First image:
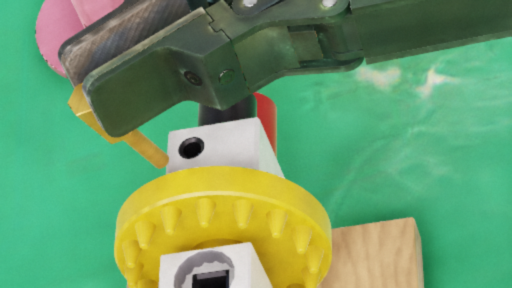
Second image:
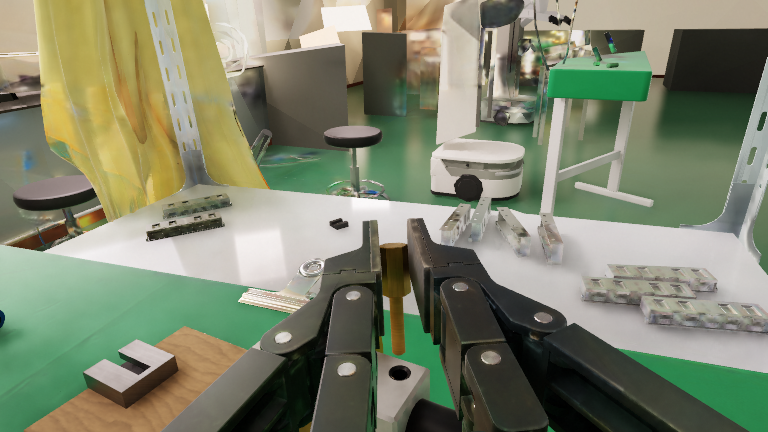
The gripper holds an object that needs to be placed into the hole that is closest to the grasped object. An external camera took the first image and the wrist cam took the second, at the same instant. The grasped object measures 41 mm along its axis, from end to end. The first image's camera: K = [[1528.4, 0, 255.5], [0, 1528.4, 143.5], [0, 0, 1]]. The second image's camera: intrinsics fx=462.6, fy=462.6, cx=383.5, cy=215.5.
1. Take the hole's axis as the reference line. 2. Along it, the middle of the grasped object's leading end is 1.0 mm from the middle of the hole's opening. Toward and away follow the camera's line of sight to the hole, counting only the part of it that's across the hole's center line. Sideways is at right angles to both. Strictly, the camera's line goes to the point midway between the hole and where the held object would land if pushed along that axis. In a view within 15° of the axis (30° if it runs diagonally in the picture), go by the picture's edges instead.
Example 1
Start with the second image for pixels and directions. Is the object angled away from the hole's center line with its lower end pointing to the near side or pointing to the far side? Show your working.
If it were straight, the object would be seen about 51° from end-on
It's seen about 66° from end-on
Its top leans 66 - 51 = 15° to the far side, so its lower end points to the near side
=> near side
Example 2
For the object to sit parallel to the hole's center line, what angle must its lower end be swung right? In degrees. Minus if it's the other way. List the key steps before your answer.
Lower end at (398, 353)
30 mm back along its center line: (394, 274)
If it were straight, that would be at (397, 283)
The difference has a component of 2.3 px left
At about 2.81 px/mm, that's 2.3 / 2.81 = 0.8 mm
Its top leans asin(0.8 / 30) = 2° that way, so its lower end points right
=> -2
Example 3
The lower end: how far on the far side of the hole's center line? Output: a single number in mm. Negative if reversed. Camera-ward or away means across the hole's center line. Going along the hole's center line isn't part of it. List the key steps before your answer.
The second image: lower end at (398, 353), hole at (399, 372)
The first image: lower end at (163, 162), hole at (191, 148)
Let g be the gap along the axis, d the offset away from the second image's camera, and s the offset to the right in the second image
s ≈ -0.1 mm
In the second image it looks 6.8 mm out along the axis: 0.76 g + 0.65 d = 6.8
In the first image it looks -9.2 mm across the axis (right is positive): -1.0 d - 0.09 s = -9.2
Solving: g = 1.1 mm, d = 9.2 mm
=> 9.2
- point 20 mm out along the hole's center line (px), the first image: (170, 104)
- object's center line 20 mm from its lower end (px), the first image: (126, 131)
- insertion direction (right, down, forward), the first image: [0.27, 0.61, 0.75]
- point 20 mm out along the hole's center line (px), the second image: (398, 325)
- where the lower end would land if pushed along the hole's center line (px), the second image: (399, 355)
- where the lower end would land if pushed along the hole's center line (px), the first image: (164, 164)
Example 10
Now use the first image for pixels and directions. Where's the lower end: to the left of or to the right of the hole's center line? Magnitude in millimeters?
9.2 mm left
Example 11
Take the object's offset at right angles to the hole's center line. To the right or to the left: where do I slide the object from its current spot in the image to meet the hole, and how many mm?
To the right, 9.2 mm
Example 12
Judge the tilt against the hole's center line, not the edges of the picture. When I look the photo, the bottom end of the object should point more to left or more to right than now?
left
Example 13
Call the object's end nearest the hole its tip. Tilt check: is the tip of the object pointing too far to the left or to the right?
right
